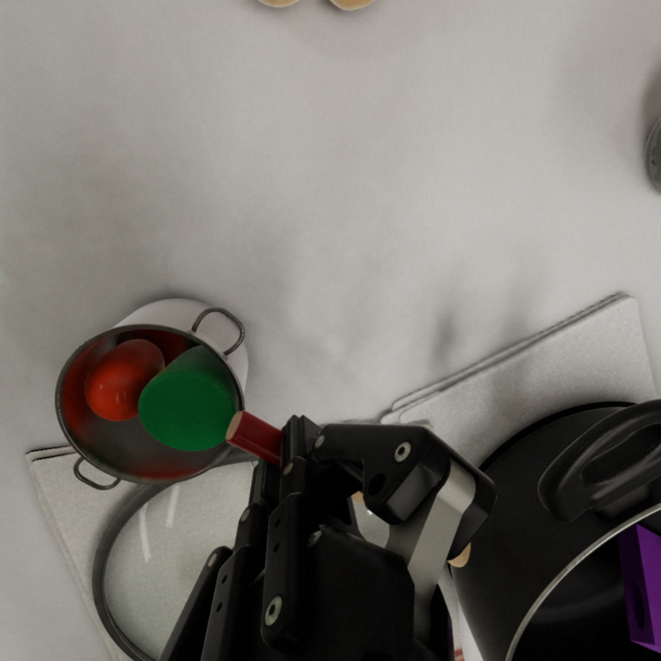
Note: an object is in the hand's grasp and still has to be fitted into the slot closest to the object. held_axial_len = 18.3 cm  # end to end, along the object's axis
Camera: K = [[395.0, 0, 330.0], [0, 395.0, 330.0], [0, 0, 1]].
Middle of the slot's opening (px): (637, 604)
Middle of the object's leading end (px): (468, 546)
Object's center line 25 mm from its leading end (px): (446, 534)
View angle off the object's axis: 33 degrees
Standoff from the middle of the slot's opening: 168.2 mm
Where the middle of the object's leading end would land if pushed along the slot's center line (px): (634, 621)
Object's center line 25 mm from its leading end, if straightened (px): (438, 532)
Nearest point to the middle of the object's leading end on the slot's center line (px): (474, 527)

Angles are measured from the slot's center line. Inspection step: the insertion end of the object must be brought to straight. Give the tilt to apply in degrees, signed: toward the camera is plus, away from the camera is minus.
13°

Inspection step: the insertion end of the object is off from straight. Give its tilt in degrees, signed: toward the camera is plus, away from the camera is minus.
-13°
